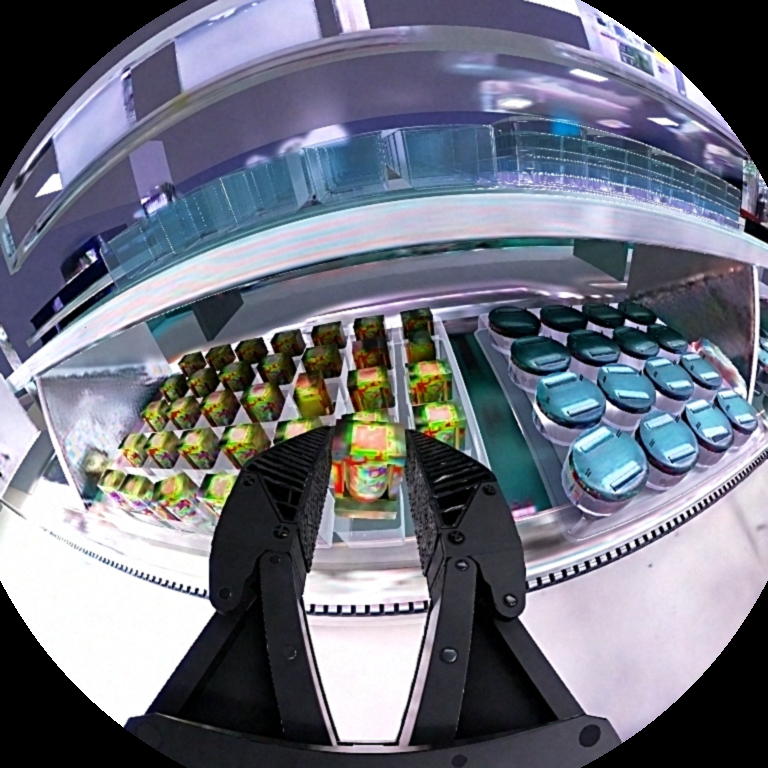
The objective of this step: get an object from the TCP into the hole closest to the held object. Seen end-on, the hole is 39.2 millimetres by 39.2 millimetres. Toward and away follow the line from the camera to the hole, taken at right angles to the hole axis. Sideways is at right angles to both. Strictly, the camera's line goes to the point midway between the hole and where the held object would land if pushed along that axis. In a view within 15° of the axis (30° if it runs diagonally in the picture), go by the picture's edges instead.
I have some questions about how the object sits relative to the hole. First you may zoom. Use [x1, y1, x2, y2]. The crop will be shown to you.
[280, 390, 440, 550]
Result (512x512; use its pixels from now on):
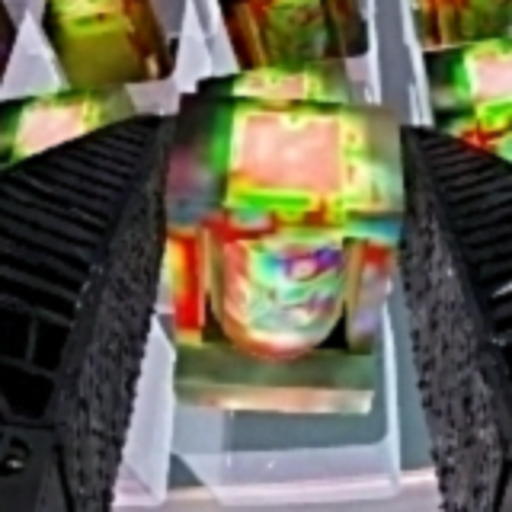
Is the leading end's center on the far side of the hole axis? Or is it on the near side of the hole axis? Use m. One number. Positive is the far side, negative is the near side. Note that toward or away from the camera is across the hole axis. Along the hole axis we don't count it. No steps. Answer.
+0.0003
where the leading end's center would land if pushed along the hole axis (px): (279, 349)
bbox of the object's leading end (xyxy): [195, 262, 346, 415]
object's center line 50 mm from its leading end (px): (286, 159)
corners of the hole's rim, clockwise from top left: (181, 270), (382, 253), (390, 443), (161, 454)
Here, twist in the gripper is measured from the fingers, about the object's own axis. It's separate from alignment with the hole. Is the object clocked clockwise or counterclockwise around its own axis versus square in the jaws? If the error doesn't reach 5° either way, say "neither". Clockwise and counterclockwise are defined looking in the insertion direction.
neither
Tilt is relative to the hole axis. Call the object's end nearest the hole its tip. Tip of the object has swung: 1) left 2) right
1
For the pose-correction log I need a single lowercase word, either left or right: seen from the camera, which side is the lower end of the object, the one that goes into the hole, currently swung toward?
left
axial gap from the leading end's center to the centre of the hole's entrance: 0.0052 m
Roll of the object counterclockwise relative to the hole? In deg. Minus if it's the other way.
0
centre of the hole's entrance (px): (276, 352)
